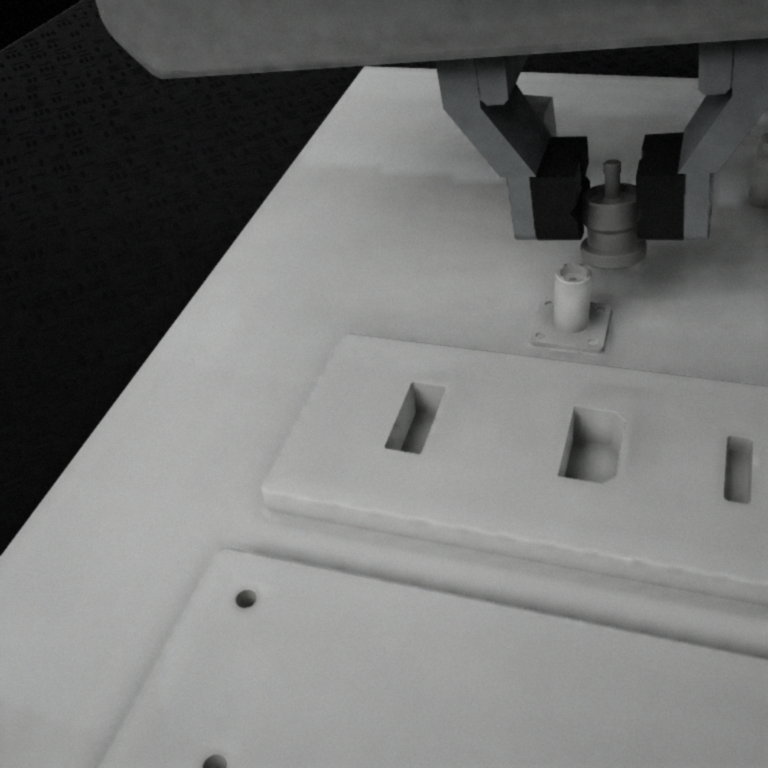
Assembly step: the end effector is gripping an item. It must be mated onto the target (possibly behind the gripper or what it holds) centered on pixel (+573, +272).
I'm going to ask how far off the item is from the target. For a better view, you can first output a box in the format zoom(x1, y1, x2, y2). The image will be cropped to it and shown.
zoom(510, 130, 720, 340)
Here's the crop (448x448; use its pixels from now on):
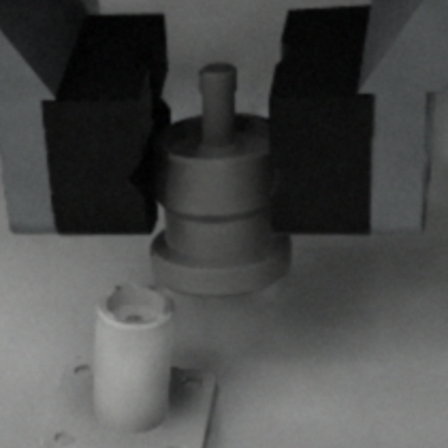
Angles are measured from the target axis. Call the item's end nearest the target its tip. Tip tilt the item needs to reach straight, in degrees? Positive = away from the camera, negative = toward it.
+9.6°
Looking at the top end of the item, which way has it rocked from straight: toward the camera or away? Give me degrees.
Away from the camera, 9.6°
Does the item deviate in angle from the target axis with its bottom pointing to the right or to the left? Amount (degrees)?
Right, 4.7°
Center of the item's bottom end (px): (220, 269)
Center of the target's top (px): (135, 303)
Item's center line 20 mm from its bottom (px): (218, 88)
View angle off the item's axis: 64.8°
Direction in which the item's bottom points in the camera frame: [0.14, 0.84, 0.52]
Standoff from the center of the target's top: 3.8 mm
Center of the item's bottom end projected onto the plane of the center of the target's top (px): (218, 298)
